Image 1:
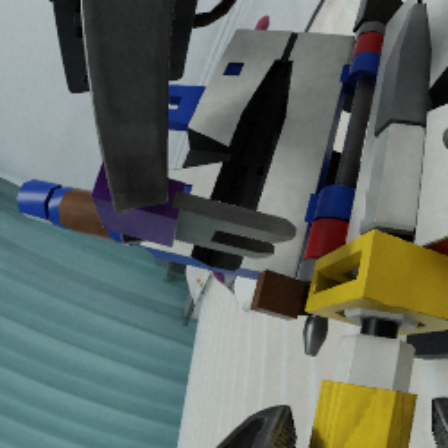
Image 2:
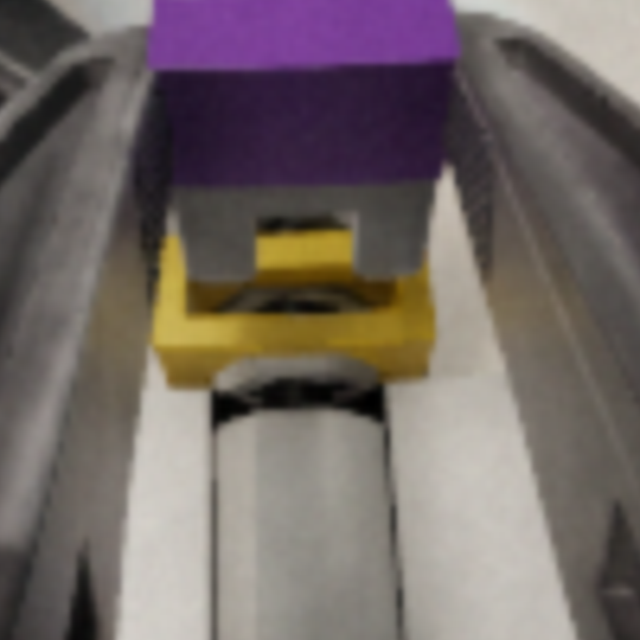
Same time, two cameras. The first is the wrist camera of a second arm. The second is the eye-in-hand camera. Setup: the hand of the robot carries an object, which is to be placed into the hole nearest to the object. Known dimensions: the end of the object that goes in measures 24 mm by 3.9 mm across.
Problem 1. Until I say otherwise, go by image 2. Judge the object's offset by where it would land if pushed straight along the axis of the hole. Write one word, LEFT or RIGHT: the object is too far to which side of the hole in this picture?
RIGHT
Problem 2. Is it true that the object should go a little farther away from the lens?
Yes
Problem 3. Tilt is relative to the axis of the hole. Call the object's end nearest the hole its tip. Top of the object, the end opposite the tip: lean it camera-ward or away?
Camera-ward
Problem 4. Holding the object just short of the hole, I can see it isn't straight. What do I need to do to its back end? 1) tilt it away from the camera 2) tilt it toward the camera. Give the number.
2
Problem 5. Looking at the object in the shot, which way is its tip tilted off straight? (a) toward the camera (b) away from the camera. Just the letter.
a
